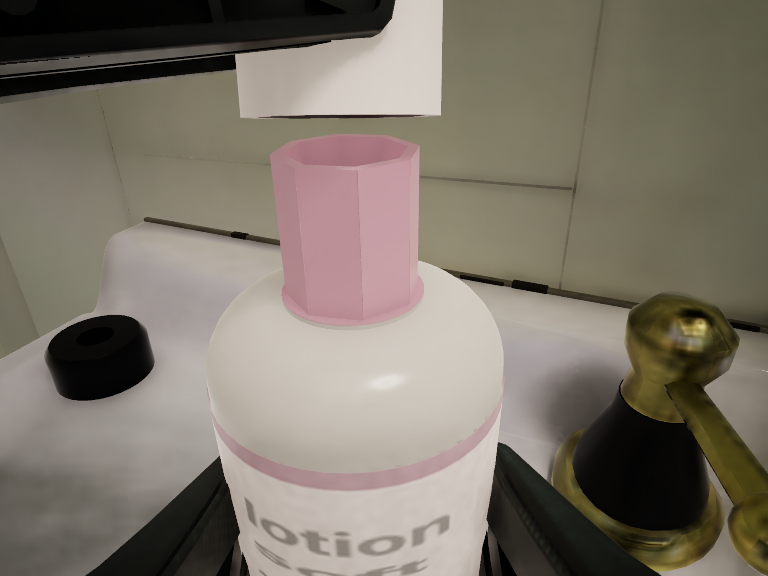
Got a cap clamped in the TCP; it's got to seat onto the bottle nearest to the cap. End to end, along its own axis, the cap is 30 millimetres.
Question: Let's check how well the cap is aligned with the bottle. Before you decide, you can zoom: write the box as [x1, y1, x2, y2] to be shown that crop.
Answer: [130, 0, 460, 330]
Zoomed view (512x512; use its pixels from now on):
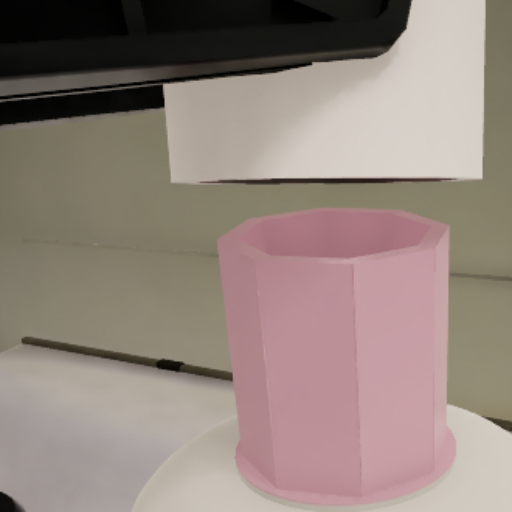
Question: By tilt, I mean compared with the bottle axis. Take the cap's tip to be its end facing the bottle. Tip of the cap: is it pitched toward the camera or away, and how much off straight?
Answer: Toward, 11.4°
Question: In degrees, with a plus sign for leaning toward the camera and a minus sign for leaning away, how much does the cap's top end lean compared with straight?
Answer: -11.4°
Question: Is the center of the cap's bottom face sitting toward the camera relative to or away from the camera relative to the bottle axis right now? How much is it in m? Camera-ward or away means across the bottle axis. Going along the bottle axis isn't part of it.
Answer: 0.0002 m toward
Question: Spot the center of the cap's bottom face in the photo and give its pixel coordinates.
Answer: (328, 181)
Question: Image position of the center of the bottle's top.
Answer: (333, 231)
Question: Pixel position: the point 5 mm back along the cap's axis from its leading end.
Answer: (326, 111)
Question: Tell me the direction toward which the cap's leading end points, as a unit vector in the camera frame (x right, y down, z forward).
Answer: [0.01, 0.96, 0.29]
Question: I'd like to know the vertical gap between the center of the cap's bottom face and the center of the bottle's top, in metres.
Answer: 0.0040
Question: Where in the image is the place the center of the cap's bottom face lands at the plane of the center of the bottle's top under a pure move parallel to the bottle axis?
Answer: (331, 232)
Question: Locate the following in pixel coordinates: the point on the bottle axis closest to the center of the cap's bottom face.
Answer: (330, 180)
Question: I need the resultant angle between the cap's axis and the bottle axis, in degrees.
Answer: 11.5
